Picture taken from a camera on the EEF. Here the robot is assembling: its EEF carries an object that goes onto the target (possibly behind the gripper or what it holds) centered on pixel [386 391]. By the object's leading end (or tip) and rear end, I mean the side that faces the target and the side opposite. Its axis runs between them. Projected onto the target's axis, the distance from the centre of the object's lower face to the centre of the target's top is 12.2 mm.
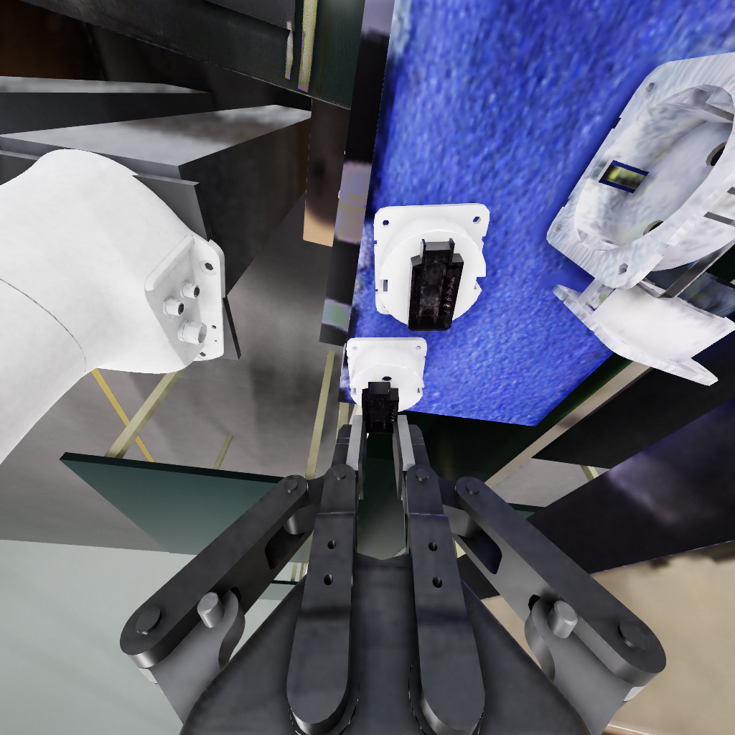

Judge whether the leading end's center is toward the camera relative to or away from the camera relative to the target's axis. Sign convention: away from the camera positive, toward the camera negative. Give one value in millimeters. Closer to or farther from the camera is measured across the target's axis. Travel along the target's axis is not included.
-4.8

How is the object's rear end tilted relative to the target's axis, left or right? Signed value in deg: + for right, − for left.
0
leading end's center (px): [379, 403]
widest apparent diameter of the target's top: 74 px
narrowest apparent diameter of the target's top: 49 px
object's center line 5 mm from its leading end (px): [379, 411]
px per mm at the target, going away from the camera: 1.2
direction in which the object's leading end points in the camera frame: [0.03, -0.71, 0.71]
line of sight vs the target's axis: 49 degrees
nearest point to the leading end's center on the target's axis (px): [387, 409]
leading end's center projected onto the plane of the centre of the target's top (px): [379, 385]
